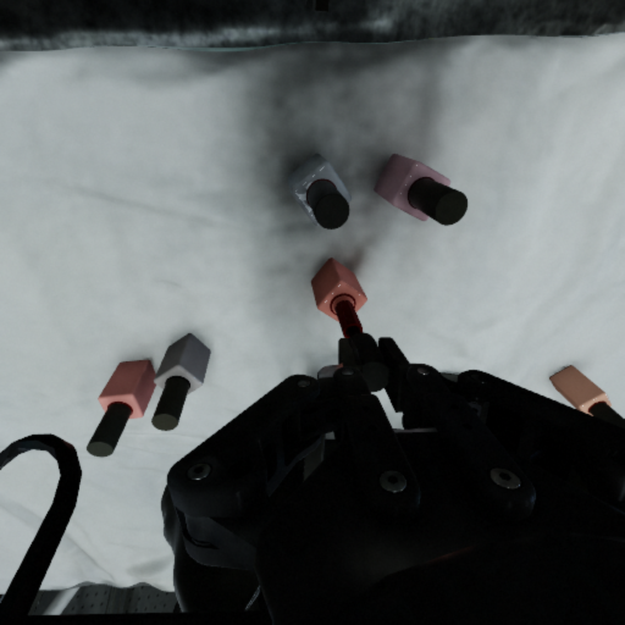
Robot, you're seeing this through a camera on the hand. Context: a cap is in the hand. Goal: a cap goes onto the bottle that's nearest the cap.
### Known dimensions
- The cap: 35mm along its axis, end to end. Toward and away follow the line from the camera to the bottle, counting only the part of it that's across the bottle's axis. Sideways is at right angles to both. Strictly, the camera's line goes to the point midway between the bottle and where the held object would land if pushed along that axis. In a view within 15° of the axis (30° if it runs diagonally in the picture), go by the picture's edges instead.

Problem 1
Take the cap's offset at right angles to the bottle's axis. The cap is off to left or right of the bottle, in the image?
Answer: Right
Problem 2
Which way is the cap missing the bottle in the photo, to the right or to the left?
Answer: It's missing it to the right.
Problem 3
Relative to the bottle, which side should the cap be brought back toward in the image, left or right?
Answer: Left
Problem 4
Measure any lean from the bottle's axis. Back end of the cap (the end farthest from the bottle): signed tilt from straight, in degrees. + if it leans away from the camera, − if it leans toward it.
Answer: -14°
